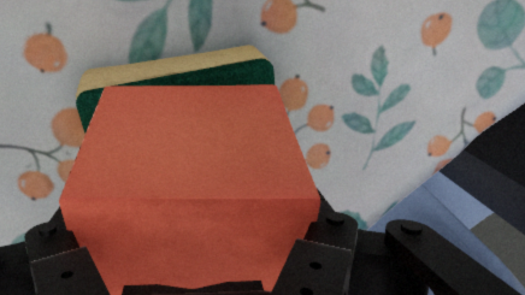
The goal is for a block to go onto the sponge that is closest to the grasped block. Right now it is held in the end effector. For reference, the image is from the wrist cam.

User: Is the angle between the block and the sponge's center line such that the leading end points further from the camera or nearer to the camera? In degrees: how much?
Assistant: Nearer, 7.1°
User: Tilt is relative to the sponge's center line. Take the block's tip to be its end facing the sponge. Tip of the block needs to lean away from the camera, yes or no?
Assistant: Yes
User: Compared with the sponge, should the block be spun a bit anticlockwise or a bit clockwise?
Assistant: anticlockwise
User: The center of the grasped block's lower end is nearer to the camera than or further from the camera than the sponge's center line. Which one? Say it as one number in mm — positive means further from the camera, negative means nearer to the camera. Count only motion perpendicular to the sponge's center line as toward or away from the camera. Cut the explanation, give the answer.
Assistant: -8.3
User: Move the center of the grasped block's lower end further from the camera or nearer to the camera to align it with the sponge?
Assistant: Further
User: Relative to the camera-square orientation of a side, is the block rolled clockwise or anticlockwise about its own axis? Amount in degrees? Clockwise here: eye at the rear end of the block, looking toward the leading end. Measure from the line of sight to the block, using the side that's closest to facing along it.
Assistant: Clockwise, 0.6°
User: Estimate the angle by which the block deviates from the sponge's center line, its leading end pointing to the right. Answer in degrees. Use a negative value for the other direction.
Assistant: 7.3
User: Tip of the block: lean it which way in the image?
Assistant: Left
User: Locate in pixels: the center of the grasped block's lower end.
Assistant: [192, 151]
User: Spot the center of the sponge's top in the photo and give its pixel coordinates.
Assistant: [185, 134]
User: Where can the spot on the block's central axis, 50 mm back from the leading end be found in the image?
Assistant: [194, 236]
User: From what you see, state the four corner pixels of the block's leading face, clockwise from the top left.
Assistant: [103, 85], [278, 82], [263, 205], [122, 207]
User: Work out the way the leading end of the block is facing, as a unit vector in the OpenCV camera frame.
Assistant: [-0.03, -0.54, 0.84]
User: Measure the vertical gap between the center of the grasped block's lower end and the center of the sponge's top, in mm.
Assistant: 36.1 mm
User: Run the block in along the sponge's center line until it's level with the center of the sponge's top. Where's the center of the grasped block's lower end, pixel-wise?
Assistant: [184, 120]
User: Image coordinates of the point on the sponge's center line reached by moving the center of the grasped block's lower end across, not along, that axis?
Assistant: [192, 167]
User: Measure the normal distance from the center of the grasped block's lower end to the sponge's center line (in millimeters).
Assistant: 8.4 mm
